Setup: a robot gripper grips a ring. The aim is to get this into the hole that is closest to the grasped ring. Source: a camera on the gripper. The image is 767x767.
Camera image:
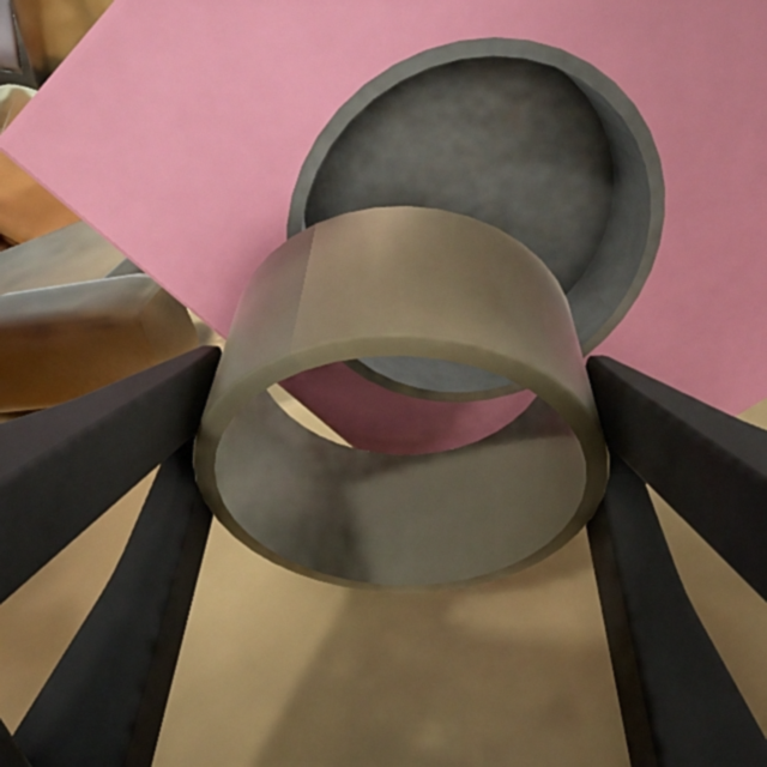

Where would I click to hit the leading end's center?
[401, 356]

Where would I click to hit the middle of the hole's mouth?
[476, 248]

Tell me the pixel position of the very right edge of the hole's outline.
[650, 190]

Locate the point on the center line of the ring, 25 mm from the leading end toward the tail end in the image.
[399, 474]

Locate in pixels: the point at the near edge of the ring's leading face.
[341, 212]

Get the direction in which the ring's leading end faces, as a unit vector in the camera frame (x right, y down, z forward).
[0.04, -0.69, 0.72]

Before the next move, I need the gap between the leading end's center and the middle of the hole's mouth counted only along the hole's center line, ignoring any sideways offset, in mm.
8.7 mm

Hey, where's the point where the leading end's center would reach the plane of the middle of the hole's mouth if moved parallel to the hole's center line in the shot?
[397, 330]

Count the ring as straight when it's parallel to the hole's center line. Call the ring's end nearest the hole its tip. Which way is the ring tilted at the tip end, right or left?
Right

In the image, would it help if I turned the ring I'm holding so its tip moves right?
No

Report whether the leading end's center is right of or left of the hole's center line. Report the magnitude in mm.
left, 17.2 mm

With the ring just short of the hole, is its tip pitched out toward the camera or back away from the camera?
Out toward the camera

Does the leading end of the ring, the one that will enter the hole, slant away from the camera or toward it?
toward

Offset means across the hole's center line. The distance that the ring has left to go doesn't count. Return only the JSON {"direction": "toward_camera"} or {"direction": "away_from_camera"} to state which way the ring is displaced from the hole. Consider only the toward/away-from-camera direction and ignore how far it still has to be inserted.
{"direction": "away_from_camera"}

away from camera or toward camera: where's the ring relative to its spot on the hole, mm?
away from camera, 10.2 mm

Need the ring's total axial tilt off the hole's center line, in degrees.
12°
